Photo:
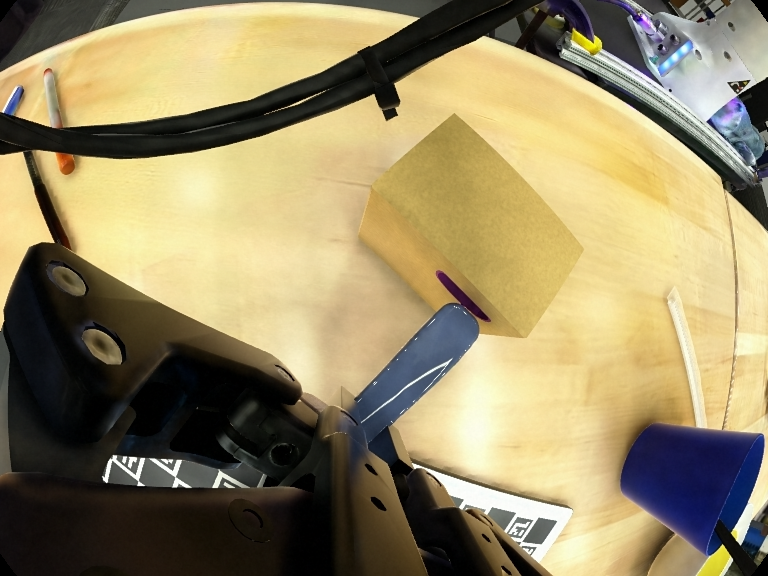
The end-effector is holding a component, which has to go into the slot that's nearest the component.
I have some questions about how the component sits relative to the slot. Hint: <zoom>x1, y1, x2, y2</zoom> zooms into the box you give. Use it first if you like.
<zoom>300, 230, 570, 500</zoom>
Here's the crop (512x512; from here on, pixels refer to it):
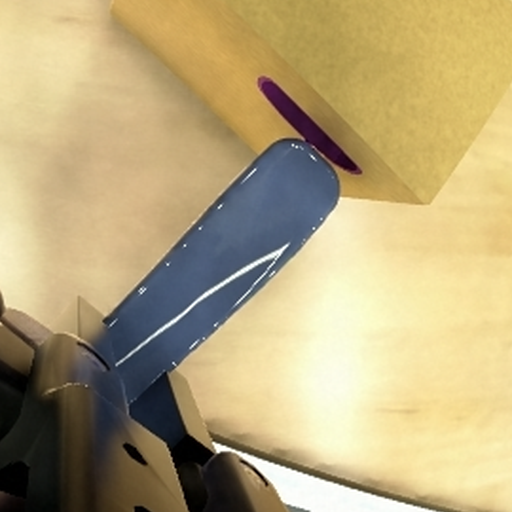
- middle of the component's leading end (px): (321, 155)
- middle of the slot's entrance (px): (305, 127)
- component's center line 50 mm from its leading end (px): (136, 344)
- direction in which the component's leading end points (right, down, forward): [0.68, -0.73, -0.02]
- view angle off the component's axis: 84°
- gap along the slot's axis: 2 mm
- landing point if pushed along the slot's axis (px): (328, 146)
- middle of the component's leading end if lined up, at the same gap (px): (298, 136)
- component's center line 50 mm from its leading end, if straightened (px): (138, 361)

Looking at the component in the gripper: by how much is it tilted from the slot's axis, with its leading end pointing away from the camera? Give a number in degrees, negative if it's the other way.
-10

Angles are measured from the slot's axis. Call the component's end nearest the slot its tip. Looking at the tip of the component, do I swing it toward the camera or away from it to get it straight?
Away

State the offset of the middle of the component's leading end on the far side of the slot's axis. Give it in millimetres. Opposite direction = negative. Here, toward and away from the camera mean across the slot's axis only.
0

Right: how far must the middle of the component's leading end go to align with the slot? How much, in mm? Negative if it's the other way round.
-5

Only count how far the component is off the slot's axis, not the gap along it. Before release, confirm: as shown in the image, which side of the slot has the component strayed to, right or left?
Right

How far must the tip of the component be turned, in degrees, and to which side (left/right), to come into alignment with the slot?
3 degrees, left
